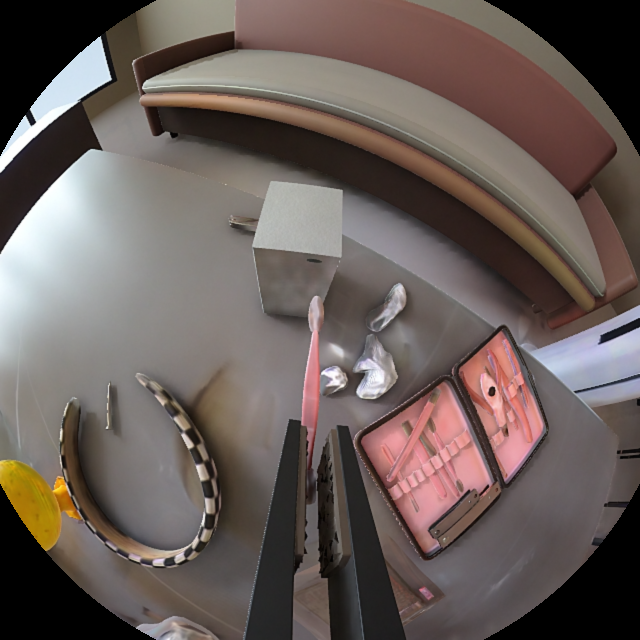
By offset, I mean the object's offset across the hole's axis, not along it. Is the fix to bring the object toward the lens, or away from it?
Away from the lens, 6.6 mm.
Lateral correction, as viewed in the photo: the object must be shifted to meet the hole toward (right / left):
Left
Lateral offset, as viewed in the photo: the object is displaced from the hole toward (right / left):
Right
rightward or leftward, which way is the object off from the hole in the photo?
rightward
